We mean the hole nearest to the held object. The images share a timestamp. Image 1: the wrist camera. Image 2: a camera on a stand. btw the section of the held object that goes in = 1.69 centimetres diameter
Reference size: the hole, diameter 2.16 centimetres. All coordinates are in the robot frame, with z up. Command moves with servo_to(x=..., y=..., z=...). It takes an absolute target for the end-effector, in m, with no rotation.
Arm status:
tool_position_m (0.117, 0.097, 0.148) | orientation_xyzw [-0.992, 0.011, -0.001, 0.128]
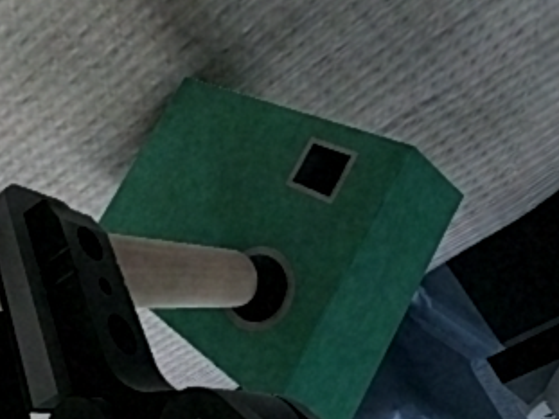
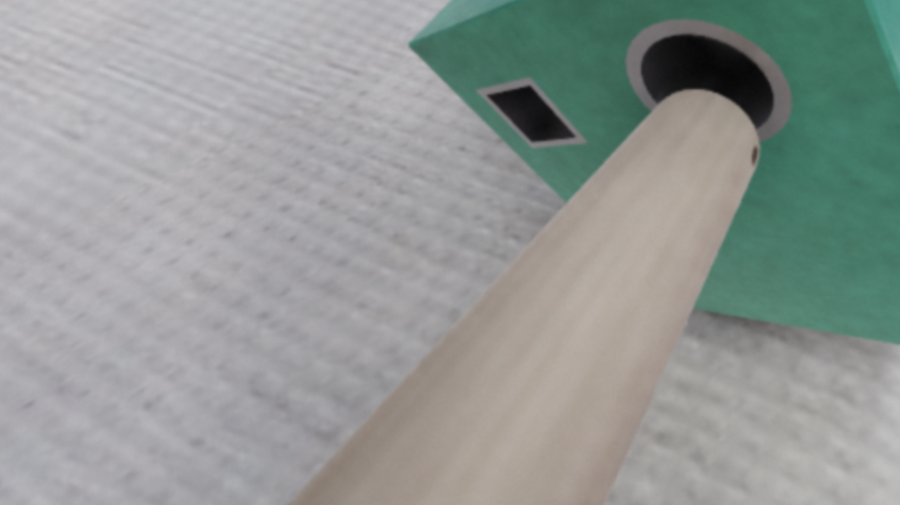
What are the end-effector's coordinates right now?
(0.117, 0.097, 0.148)
